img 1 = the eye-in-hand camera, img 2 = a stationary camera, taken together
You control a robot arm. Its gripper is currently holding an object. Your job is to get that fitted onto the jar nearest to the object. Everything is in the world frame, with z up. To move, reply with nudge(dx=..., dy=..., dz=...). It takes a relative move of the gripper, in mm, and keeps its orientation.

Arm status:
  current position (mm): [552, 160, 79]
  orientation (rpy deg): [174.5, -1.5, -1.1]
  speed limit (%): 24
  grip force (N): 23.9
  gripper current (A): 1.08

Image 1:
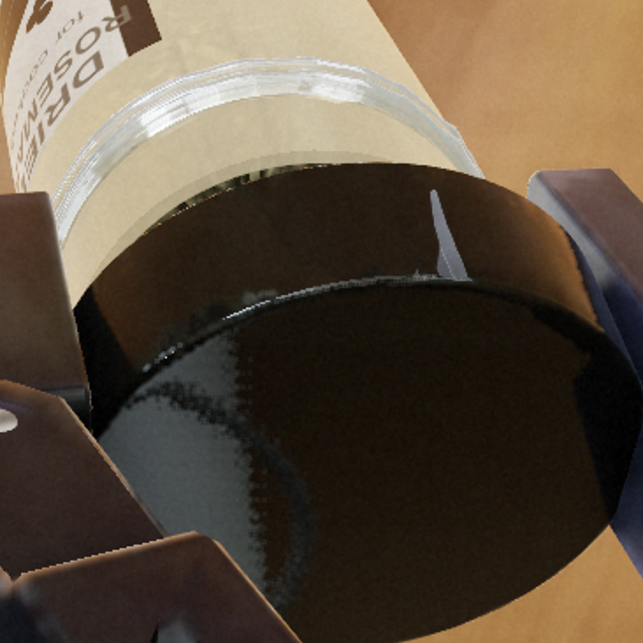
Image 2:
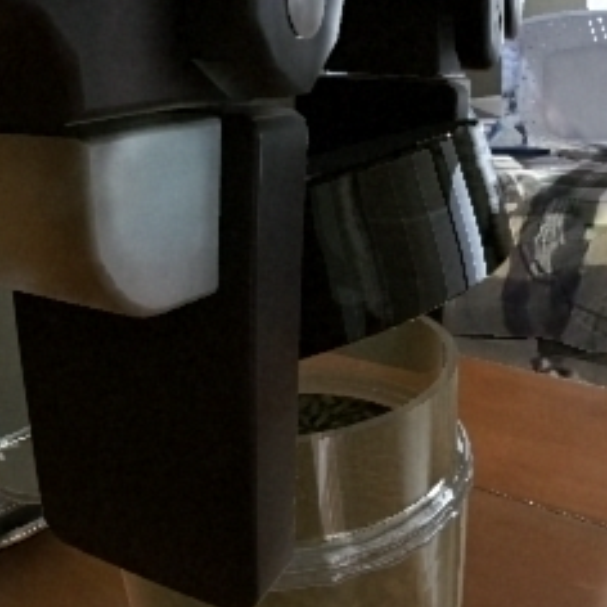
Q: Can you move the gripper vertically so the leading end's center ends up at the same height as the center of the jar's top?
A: nudge(dx=0, dy=0, dz=-7)

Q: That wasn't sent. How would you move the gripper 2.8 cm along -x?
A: nudge(dx=-28, dy=0, dz=0)
